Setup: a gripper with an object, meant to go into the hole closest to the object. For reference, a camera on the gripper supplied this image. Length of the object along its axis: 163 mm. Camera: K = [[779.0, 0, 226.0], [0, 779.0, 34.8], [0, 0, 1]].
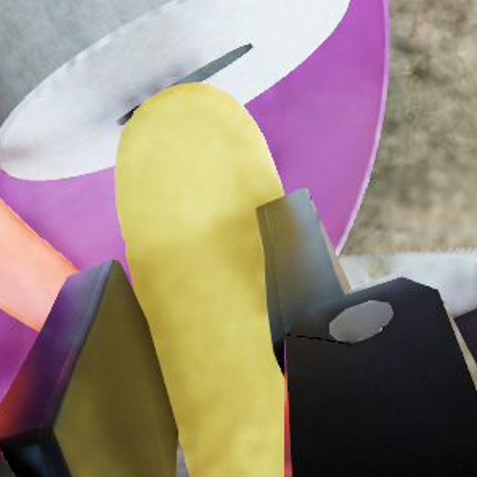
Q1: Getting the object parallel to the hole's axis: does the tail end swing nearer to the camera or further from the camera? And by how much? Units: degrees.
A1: 1° further
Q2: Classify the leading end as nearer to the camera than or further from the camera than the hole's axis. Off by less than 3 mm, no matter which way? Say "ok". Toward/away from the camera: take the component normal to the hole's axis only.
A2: nearer
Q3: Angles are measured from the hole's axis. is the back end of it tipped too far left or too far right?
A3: left
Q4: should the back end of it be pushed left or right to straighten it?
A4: right
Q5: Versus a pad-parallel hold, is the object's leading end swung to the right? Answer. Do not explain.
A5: yes
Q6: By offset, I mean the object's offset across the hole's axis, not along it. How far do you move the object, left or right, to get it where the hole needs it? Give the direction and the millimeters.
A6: 2 mm right
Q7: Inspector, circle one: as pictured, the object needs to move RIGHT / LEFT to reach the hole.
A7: Right
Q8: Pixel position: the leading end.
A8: (168, 88)
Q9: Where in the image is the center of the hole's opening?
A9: (184, 85)
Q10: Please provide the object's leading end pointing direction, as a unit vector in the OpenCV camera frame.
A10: [-0.29, -0.89, 0.36]
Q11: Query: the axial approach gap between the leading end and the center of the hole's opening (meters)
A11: 0.001
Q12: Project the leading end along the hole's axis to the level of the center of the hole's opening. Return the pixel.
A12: (164, 80)
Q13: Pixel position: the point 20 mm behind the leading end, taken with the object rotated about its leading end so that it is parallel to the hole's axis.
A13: (235, 217)
